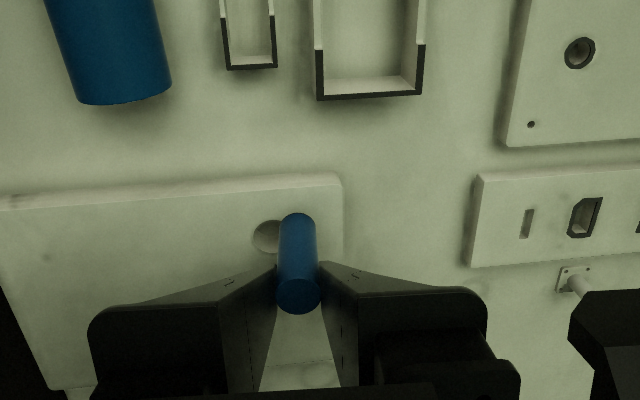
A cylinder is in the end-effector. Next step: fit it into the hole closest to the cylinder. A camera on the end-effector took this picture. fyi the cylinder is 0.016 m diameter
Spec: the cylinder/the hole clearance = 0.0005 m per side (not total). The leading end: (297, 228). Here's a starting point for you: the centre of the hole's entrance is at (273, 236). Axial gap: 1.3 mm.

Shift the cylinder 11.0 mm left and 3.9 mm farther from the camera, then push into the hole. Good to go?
Not yet. Swing the cylinder's tail end 4° right and 5° farther from the camera, pivoting on its leading end. Then make that move, and push it straight in.
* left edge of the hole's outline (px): (253, 238)
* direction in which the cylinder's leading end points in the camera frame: [-0.05, -0.42, 0.91]
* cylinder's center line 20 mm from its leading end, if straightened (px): (301, 255)
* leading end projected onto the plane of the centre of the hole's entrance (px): (297, 226)
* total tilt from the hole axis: 6°
